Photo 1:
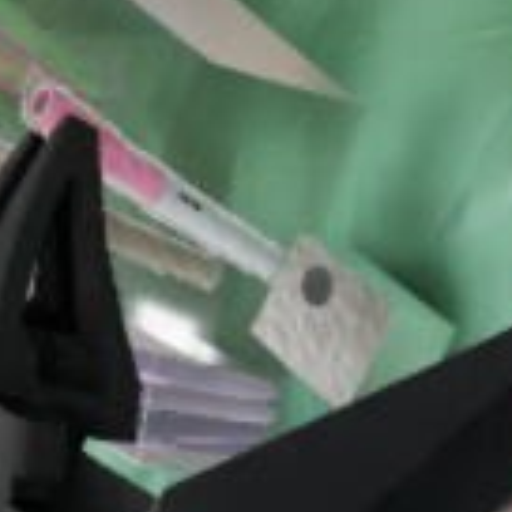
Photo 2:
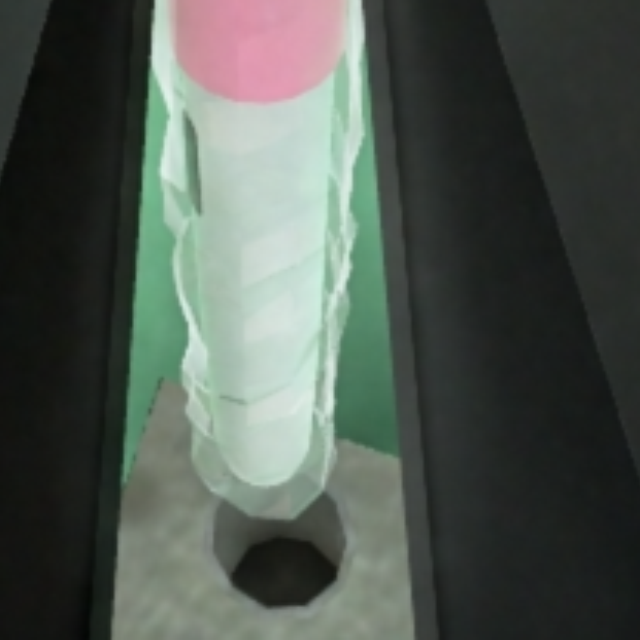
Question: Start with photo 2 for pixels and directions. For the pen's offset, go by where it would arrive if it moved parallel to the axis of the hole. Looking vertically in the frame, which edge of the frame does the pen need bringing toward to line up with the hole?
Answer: The bottom edge
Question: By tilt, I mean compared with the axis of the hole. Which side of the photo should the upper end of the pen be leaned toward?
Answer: The left.
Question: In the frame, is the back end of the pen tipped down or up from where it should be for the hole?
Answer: up
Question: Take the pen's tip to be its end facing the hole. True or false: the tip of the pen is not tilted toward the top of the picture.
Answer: True
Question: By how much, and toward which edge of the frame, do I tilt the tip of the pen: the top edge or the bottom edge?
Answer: 5° toward the top edge
